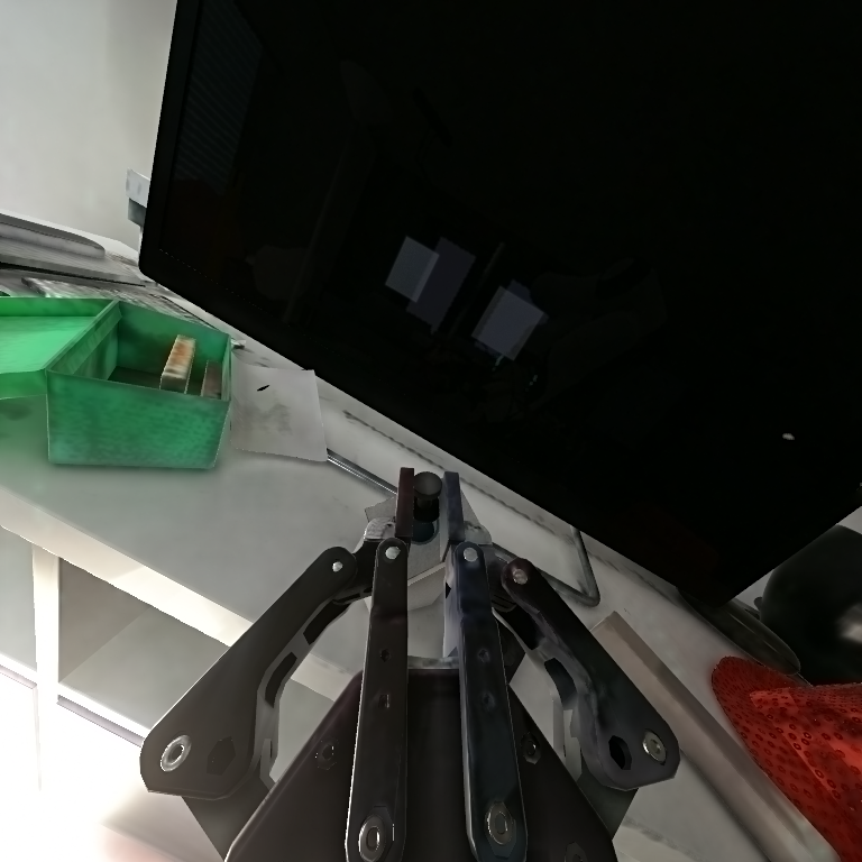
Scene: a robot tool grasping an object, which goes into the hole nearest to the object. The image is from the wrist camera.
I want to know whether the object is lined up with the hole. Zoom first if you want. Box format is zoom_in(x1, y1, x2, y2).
zoom_in(350, 460, 470, 580)
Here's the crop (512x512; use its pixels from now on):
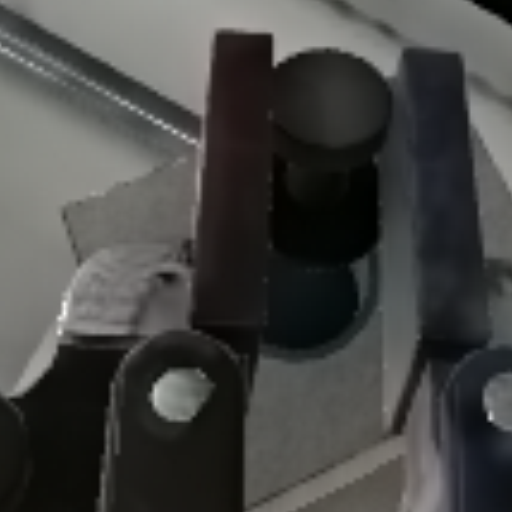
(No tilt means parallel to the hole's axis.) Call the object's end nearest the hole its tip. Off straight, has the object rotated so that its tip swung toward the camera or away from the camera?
Toward the camera
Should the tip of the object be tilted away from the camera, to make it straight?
Yes
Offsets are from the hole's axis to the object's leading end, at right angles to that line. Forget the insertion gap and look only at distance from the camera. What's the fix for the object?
Move it toward the camera.
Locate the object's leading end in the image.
[313, 207]
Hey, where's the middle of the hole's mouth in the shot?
[296, 273]
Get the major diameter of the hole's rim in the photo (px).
148 px
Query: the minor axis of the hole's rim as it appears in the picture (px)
144 px
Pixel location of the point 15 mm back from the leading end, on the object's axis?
[323, 132]
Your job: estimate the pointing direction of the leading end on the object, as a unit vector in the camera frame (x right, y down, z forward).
[-0.10, 0.79, 0.60]
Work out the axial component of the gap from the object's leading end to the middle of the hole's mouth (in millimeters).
19 mm
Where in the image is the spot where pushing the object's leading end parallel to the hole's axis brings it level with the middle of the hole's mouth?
[304, 251]
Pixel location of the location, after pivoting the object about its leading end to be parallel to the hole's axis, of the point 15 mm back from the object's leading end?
[321, 165]
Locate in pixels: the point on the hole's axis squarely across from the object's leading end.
[304, 231]
